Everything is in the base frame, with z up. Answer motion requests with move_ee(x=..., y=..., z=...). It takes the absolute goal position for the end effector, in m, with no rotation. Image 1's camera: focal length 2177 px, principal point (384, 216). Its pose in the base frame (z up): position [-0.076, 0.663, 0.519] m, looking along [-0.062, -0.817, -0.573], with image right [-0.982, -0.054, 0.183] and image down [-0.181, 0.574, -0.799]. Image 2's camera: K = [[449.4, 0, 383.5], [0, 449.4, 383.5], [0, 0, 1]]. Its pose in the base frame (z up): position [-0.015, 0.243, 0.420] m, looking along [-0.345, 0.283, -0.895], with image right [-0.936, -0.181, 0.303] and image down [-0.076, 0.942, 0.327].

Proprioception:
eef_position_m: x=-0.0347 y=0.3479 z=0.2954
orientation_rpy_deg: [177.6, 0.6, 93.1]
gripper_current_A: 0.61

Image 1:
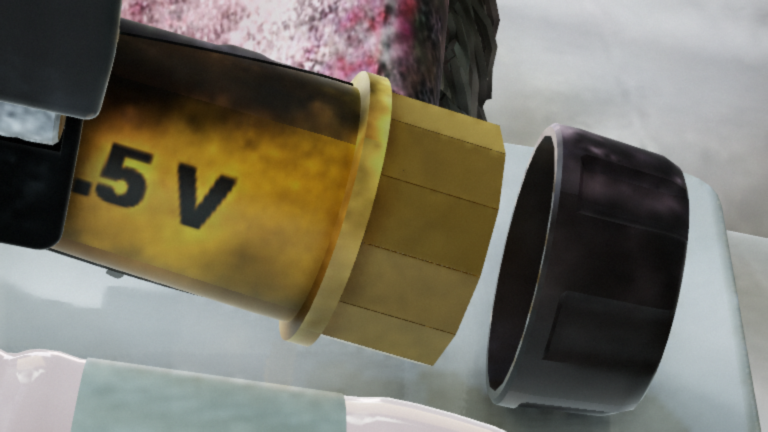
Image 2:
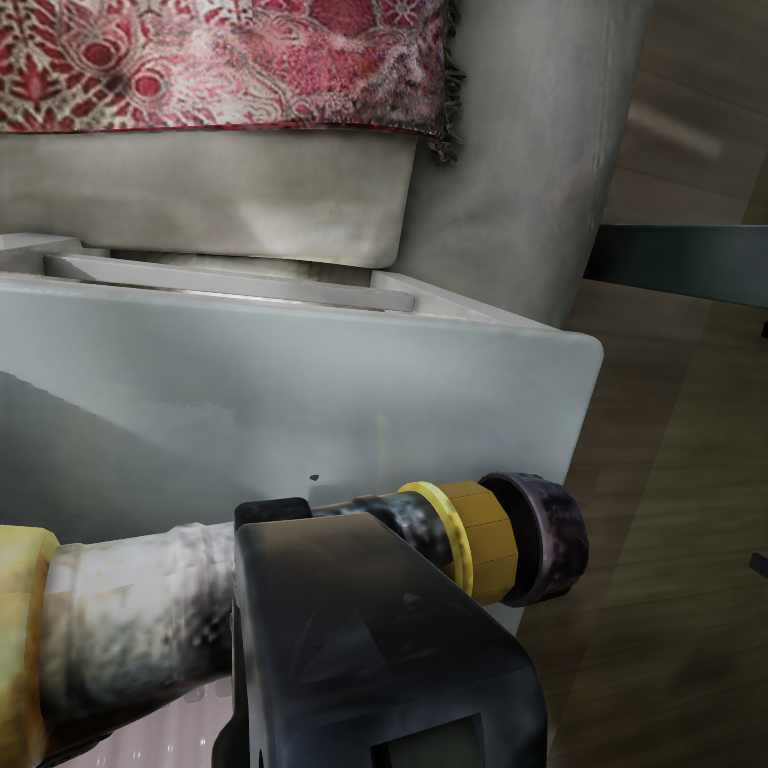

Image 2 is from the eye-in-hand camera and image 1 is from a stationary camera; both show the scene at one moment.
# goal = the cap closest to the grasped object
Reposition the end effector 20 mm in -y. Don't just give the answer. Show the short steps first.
Now at x=-0.0347 y=0.3479 z=0.2954
Move by x=0.0000 y=-0.0200 z=0.0000
x: -0.0347 + 0.0000 = -0.0347
y: 0.3479 - 0.0200 = 0.3279
z: 0.2954 + 0.0000 = 0.2954
So: move_ee(x=-0.0347, y=0.3279, z=0.2954)
